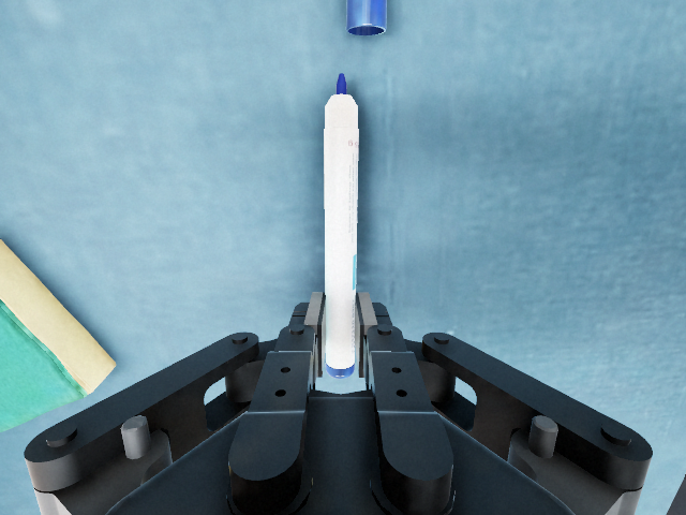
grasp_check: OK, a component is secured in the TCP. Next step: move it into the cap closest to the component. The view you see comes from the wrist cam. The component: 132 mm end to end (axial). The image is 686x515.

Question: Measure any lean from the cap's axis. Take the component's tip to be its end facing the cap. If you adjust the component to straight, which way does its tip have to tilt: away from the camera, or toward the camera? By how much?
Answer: Toward the camera, 7 degrees
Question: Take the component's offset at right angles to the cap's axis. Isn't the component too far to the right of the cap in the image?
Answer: No
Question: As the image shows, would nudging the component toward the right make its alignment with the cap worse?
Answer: No
